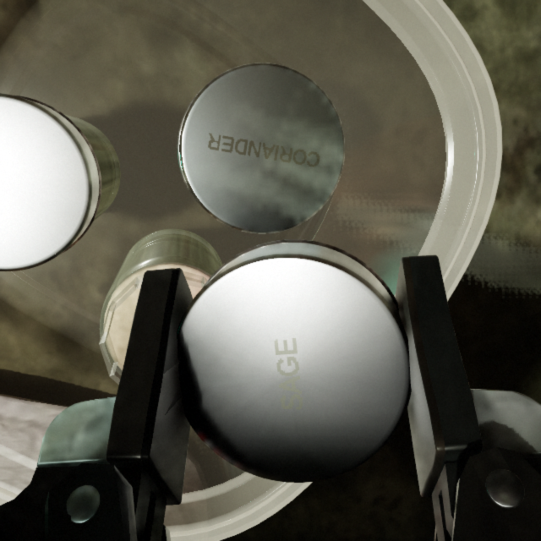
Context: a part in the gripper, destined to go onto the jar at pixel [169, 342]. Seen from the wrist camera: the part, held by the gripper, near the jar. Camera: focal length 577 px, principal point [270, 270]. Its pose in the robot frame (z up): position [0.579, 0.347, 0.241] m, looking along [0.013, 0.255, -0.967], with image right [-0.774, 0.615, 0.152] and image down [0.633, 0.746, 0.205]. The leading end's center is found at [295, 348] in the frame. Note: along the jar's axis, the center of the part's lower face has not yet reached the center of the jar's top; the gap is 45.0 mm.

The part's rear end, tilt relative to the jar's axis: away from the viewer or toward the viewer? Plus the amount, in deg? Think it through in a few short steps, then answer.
If it were straight, the part would be seen about 23° from end-on
It's seen about 19° from end-on
Its rear end leans 23 - 19 = 4° toward the viewer, so its leading end points away from the viewer
So: 4 degrees toward
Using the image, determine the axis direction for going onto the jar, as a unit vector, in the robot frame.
[0.00, 0.00, -1.00]
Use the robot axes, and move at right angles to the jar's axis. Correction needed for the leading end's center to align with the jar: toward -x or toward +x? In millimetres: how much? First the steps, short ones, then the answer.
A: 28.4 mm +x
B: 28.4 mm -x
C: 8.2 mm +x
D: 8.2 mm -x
Move to the right ≈ -28.2 mm, along [-0.88, 0.47, 0.00]
Move away from the viewer ≈ 7.6 mm, along [0.47, 0.88, 0.00]
x: -28.2 × -0.88 + 7.6 × 0.47 = 28.4 mm
So: A
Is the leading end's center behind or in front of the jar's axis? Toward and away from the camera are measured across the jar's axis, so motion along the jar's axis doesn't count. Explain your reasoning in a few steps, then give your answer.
Leading end at [295, 348], jar at [169, 342]
Gap along the axis ≈ 45.0 mm
Pushed straight on, it lands at [264, 293]
Its miss has a component of 26.4 px toward the viewer
Scale that way ≈ 3.46 px/mm
Offset = 26.4 / 3.46 = 7.6 mm
So: In front
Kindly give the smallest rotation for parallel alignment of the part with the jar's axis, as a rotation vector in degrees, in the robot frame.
[-10, -12, 0]
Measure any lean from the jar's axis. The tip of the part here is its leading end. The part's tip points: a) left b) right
b
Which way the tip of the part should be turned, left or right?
It should be turned to the left.
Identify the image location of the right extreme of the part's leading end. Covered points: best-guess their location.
[407, 331]
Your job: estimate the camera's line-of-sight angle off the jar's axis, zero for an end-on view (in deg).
19
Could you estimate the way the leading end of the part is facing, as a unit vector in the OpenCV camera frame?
[0.12, -0.19, 0.97]
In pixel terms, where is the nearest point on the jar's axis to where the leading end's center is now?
[166, 415]
